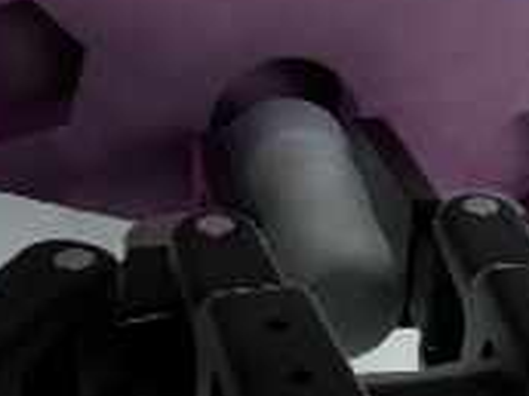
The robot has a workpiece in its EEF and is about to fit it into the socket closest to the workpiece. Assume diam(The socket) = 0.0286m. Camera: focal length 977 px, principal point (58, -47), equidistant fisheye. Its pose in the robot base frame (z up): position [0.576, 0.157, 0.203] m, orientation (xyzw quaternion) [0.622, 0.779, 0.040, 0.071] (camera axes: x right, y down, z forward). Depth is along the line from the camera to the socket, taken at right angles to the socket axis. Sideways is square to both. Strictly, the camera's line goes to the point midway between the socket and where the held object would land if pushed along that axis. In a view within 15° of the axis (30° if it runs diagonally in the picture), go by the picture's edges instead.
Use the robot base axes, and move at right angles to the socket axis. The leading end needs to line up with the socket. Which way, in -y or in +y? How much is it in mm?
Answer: -y, 0.2 mm
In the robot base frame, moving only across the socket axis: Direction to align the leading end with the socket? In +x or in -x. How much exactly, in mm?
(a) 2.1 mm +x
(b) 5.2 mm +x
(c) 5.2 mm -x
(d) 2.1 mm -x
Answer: c
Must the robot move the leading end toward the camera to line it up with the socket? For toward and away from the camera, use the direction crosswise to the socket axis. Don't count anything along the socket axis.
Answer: Yes
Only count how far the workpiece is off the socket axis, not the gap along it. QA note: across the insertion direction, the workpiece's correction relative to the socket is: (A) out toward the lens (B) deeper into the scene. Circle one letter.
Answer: A
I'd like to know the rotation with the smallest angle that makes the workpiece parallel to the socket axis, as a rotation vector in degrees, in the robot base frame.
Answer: [2, -4, 0]
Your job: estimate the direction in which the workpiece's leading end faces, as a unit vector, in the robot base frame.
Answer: [-0.07, -0.04, -1.00]
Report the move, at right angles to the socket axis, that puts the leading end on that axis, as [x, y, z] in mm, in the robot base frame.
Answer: [-5.2, -0.2, 0.0]
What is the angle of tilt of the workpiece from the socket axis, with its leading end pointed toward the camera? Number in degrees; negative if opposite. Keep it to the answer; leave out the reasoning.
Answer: +4
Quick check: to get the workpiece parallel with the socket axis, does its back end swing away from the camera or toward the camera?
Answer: Toward
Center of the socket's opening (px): (286, 132)
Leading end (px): (280, 160)
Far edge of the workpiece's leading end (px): (304, 212)
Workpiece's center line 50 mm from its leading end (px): (341, 309)
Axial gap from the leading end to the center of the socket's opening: 1.0 mm
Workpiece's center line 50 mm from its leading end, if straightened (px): (335, 287)
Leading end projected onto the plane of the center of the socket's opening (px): (279, 158)
